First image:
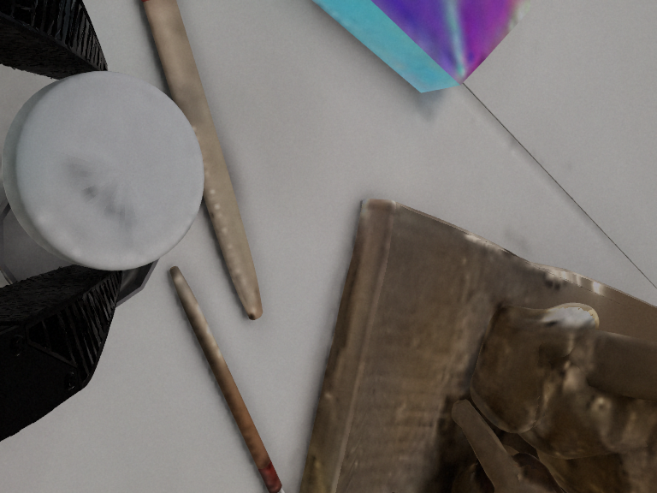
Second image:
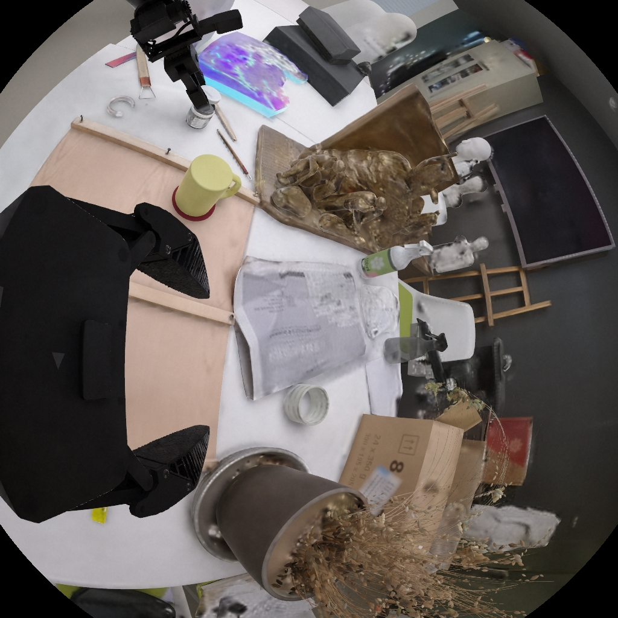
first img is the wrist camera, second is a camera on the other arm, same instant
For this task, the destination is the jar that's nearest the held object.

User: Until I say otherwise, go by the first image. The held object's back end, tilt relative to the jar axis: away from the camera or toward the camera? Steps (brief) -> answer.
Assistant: Leading end at [106, 173]
10 mm back along its center line: [123, 173]
If it were straight, that would be at [118, 173]
The difference has a component of 4.5 px away from the camera
At about 3.39 px/mm, that's 4.5 / 3.39 = 1.3 mm
Its back end leans asin(1.3 / 10) = 7° that way, so its leading end points toward the camera
Answer: Away
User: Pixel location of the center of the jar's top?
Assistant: [87, 239]
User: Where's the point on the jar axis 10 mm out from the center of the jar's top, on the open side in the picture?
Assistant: [97, 241]
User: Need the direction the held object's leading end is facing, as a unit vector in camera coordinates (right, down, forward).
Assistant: [-0.75, -0.08, 0.65]
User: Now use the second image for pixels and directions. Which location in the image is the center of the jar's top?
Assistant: [205, 105]
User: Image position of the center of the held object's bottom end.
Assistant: [208, 96]
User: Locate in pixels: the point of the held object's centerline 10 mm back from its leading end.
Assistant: [210, 93]
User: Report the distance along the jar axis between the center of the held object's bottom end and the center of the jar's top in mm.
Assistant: 13.4 mm
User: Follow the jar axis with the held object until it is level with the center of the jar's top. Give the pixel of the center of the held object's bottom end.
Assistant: [205, 100]
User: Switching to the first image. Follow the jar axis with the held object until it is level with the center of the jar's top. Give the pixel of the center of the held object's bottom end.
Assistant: [92, 173]
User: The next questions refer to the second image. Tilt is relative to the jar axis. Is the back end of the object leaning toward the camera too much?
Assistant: No
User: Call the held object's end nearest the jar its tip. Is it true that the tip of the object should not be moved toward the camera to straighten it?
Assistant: Yes
